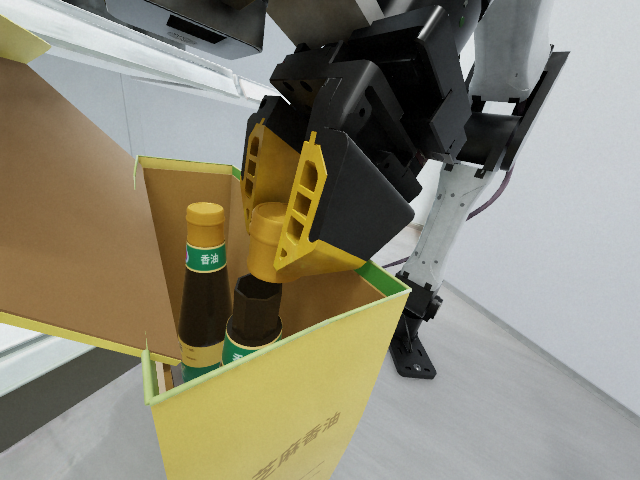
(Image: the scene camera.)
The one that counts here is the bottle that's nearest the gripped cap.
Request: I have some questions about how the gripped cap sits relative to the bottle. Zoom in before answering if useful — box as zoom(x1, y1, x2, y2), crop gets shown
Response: zoom(210, 180, 340, 310)
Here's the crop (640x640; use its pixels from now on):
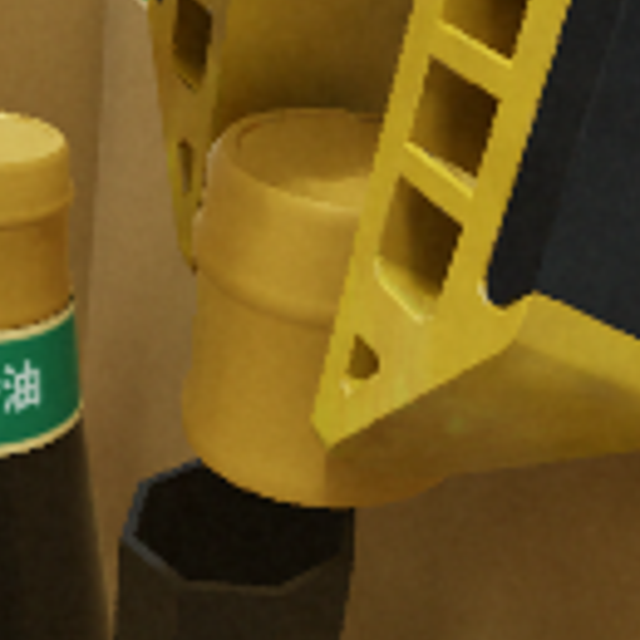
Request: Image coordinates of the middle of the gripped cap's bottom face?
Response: [327, 420]
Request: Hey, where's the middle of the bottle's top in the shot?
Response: [245, 518]
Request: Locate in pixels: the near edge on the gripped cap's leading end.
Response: [322, 507]
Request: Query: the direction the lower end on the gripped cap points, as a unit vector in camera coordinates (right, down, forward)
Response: [-0.19, 0.88, 0.43]
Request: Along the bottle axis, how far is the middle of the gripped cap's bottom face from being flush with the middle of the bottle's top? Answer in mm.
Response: 12 mm
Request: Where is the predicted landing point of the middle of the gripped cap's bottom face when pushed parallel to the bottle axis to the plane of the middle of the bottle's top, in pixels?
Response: [317, 500]
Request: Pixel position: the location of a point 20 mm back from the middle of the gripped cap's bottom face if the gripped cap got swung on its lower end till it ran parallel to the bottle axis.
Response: [347, 270]
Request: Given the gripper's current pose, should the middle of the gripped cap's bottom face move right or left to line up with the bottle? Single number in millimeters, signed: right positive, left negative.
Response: -8
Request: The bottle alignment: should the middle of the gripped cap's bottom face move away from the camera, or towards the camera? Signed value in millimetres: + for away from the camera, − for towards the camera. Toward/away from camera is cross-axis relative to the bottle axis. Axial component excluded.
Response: -4
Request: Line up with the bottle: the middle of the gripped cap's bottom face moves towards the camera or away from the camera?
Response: Towards
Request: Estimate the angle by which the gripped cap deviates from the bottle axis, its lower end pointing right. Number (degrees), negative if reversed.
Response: 0
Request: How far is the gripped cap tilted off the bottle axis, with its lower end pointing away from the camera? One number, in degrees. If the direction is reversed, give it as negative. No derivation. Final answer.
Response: 1
